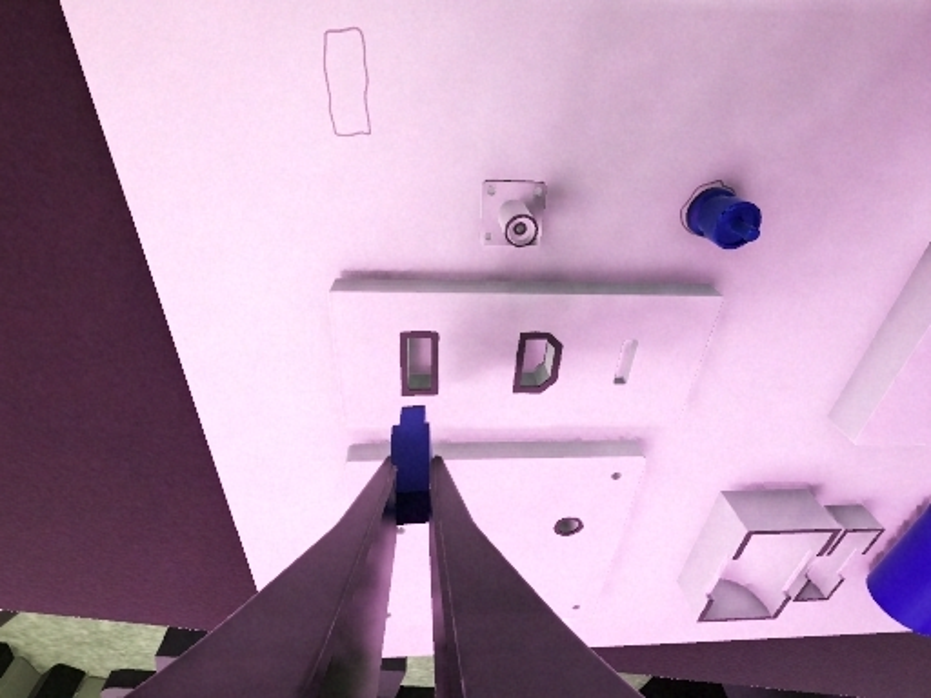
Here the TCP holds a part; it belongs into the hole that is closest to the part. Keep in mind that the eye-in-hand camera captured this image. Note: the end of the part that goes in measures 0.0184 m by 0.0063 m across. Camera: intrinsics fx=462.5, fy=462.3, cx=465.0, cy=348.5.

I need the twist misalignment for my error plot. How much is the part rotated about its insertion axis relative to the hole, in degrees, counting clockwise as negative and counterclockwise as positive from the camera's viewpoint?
5°
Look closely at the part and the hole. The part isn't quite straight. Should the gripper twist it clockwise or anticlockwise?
clockwise
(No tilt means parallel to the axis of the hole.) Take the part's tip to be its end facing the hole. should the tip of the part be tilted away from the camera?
no
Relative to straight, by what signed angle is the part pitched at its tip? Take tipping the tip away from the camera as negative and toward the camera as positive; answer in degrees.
-5°
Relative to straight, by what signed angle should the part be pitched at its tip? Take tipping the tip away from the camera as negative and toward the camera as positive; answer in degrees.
+5°
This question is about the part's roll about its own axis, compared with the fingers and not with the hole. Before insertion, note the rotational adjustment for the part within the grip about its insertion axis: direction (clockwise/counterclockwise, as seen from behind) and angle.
Clockwise, 5°
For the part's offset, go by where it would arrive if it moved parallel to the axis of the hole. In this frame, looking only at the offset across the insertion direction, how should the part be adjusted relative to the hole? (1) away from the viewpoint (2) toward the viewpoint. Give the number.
2
